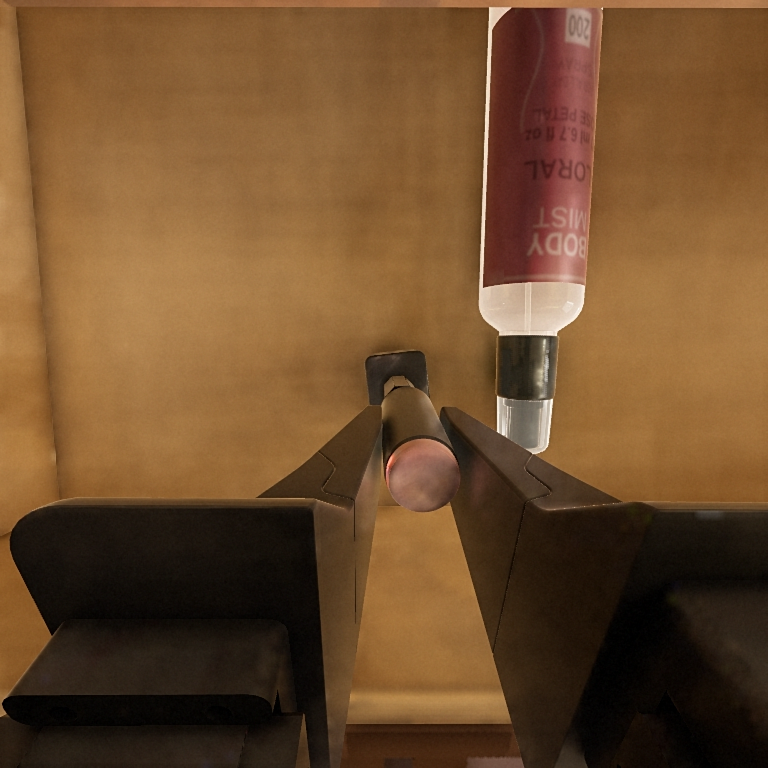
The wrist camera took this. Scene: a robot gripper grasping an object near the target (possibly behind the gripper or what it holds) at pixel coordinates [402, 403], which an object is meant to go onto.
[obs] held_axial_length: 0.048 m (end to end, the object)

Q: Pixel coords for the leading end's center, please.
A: (406, 412)
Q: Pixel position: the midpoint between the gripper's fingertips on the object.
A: (405, 423)
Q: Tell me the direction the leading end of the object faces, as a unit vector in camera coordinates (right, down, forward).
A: [-0.02, -0.22, 0.97]
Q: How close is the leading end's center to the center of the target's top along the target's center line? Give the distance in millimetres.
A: Unclear when looking along the axis: probably 0 to 12 mm. A look from the side would help.
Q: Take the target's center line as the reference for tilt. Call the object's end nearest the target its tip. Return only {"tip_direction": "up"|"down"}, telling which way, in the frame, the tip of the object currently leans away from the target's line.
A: {"tip_direction": "up"}
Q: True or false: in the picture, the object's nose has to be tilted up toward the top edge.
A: False
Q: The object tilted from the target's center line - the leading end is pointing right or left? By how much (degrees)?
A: Left, 1 degree
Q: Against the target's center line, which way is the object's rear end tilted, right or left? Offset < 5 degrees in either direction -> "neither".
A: neither
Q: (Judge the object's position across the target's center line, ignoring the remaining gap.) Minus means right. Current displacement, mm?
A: -1 mm
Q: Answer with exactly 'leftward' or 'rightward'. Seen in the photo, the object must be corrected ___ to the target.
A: leftward
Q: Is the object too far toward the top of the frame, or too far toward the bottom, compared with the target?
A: Too far toward the bottom
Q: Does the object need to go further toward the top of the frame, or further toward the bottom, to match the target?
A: Further toward the top
